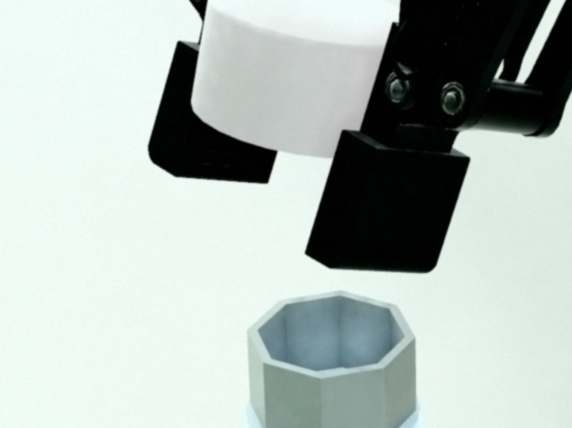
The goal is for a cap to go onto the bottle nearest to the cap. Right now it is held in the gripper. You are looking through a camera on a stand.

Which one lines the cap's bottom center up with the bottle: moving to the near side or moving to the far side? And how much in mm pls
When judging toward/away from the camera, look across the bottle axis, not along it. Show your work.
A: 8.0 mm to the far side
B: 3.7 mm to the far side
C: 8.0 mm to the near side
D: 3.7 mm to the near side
Bottom at [298, 119], bottle at [331, 333]
Gap along the axis ≈ 37.3 mm
Pushed straight on, it lands at [305, 347]
Its miss has a component of 13.4 px to the near side
Scale that way ≈ 3.59 px/mm
Offset = 13.4 / 3.59 = 3.7 mm
Final answer: B
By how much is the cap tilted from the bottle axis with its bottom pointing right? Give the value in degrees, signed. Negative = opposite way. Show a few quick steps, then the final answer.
Bottom at [298, 119]
10 mm back along its center line: [309, 51]
If it were straight, that would be at [295, 54]
The difference has a component of 14.1 px right
At about 7.29 px/mm, that's 14.1 / 7.29 = 1.9 mm
Its tail end leans asin(1.9 / 10) = 11° that way, so its bottom points left
Final answer: -11
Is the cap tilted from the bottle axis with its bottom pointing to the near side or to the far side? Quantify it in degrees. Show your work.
If it were straight, the cap would be seen about 63° from end-on
It's seen about 72° from end-on
Its tail end leans 72 - 63 = 9° to the far side, so its bottom points to the near side
Final answer: Near side, 9°
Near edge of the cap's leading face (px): [302, 155]
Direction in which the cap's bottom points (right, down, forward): [-0.18, 0.91, 0.36]
